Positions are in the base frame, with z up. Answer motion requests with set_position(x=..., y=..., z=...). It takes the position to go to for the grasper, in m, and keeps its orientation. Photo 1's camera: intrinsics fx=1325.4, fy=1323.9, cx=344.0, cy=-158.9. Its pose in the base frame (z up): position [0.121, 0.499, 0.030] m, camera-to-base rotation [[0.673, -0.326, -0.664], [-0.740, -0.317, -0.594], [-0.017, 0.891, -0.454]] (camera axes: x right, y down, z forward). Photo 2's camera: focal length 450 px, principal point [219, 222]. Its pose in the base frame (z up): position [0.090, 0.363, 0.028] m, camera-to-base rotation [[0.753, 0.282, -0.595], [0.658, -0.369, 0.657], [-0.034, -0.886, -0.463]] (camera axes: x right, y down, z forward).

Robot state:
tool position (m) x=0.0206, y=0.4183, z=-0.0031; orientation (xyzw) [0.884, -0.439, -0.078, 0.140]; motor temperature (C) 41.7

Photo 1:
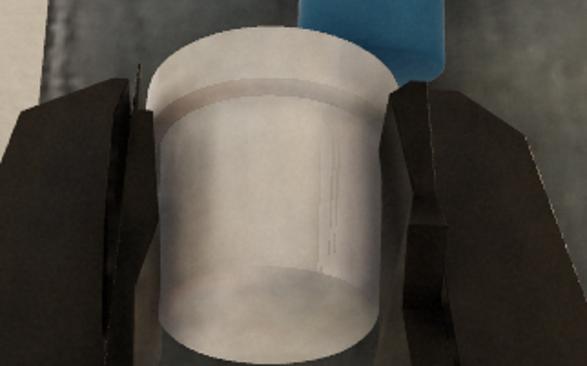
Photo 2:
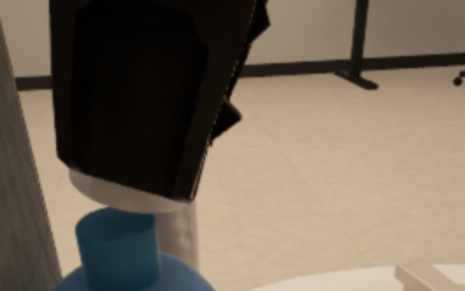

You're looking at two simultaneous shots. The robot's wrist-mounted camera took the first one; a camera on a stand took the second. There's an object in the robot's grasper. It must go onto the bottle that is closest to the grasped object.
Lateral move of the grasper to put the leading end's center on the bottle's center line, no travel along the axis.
set_position(x=0.0256, y=0.4096, z=-0.0031)
